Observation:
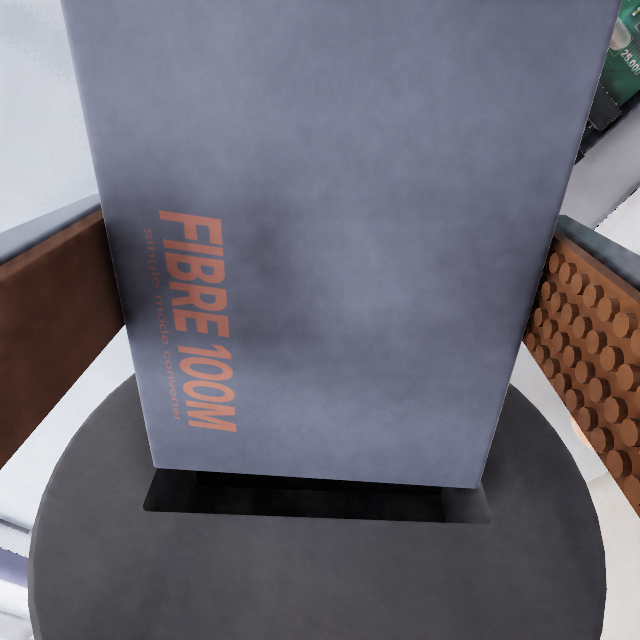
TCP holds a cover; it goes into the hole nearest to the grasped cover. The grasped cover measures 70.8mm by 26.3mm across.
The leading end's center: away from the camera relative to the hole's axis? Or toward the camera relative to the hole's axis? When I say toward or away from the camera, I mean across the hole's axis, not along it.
away
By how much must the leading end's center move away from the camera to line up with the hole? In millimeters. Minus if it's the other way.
-3.0
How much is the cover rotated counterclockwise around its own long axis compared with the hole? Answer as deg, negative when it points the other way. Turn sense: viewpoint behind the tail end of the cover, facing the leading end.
-1
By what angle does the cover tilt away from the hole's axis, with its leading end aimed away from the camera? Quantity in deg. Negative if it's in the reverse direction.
-5
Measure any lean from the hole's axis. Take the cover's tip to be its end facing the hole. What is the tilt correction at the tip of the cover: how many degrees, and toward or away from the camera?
5° away from the camera
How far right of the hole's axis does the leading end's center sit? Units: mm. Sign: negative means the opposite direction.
-0.3
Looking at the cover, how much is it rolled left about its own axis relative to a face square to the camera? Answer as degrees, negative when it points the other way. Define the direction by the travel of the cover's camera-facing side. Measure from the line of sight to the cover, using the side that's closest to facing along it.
1
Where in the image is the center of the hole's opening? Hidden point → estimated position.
(318, 458)
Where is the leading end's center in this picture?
(317, 434)
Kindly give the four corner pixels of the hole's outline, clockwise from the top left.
(180, 406), (462, 415), (493, 524), (140, 511)
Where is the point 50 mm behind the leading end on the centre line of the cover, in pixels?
(326, 234)
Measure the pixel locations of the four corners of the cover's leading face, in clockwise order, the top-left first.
(187, 391), (455, 407), (480, 489), (151, 467)
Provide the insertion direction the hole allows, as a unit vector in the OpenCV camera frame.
[-0.01, 0.82, 0.58]
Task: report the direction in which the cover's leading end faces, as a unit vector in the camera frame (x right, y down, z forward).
[-0.03, 0.87, 0.50]
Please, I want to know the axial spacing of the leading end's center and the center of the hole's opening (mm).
4.9 mm
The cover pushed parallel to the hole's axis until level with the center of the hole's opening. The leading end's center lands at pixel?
(317, 448)
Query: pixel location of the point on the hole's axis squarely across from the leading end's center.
(318, 444)
